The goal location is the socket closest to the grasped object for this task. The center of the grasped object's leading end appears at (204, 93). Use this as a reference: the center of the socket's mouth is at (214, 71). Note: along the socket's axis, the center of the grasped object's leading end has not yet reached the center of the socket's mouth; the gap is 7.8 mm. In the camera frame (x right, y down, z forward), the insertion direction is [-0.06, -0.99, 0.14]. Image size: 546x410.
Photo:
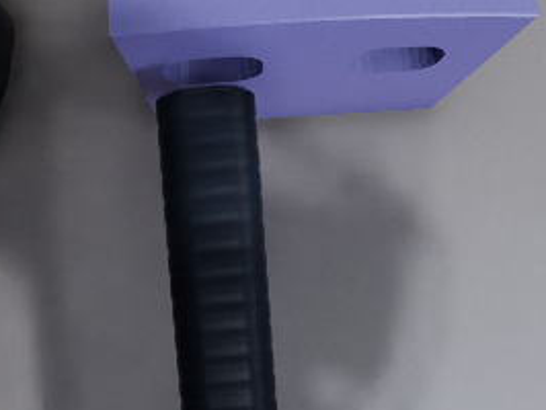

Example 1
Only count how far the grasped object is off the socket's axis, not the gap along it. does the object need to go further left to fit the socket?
no
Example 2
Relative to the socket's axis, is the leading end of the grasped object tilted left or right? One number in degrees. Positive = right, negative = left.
-0.9
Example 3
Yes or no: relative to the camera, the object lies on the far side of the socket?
No
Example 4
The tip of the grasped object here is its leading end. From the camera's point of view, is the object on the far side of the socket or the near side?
The near side
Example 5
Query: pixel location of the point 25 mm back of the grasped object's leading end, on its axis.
(211, 178)
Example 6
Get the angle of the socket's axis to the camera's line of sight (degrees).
71.7
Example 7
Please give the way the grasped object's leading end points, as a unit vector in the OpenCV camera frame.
[-0.08, -0.99, 0.11]
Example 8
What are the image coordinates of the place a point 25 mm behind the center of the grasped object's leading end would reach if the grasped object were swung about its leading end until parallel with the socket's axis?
(210, 178)
